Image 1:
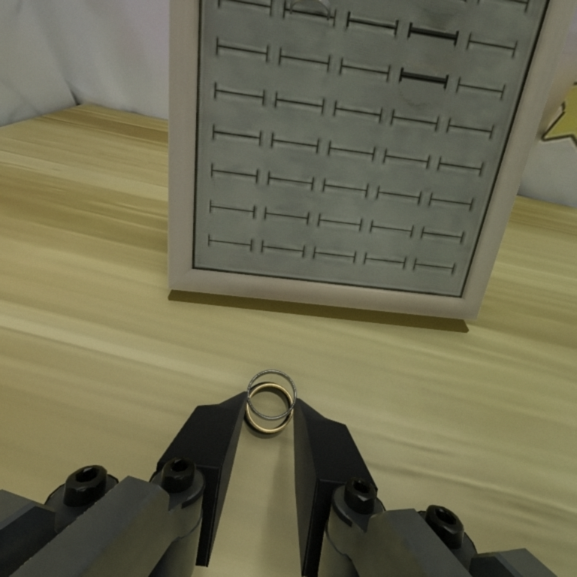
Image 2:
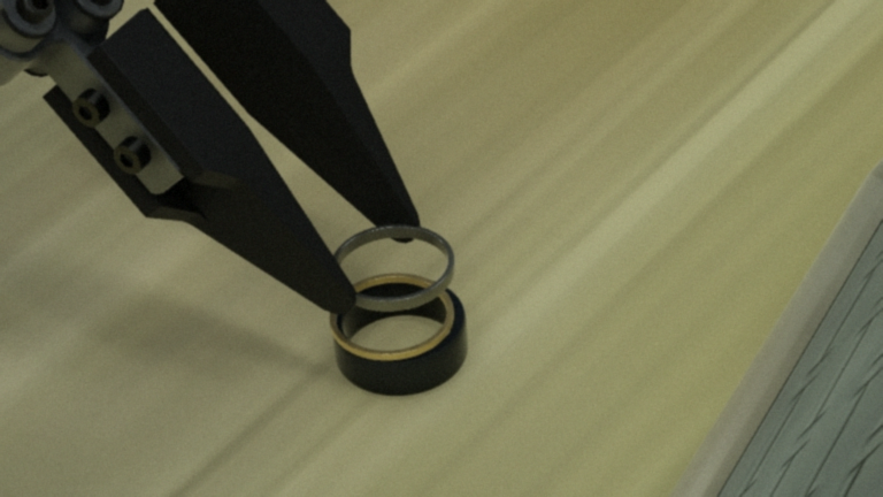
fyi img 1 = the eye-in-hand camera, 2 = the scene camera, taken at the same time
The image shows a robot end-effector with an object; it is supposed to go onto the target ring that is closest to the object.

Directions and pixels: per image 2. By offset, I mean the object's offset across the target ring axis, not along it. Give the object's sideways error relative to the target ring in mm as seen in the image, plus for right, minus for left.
+1.0 mm

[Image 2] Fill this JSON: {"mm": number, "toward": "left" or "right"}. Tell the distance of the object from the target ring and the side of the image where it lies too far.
{"mm": 1.0, "toward": "right"}

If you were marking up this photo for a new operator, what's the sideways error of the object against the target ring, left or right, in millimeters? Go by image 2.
Right, 1.0 mm
